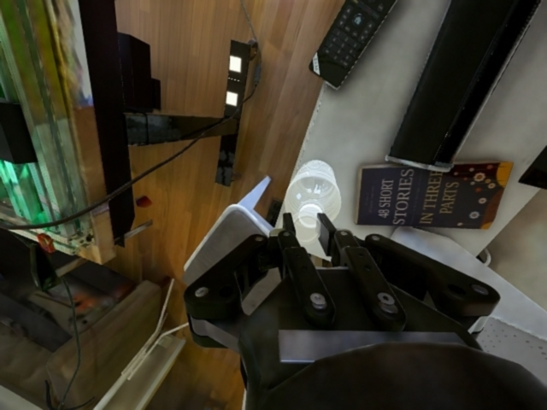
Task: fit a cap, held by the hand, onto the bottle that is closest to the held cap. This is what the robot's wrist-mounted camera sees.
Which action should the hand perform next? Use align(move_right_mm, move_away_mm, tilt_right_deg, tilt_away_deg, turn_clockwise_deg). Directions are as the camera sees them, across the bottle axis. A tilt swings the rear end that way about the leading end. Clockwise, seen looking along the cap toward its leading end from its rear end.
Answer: align(4.8, -6.0, -14, 12, 0)
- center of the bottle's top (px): (310,217)
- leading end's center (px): (303,226)
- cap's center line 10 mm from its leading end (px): (305,229)
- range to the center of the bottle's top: 17.3 cm
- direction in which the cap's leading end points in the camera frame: [-0.02, -0.18, 0.98]
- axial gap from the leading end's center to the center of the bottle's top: 7.9 mm
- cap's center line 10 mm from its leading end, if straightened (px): (302,231)
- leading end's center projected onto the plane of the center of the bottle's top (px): (304,222)
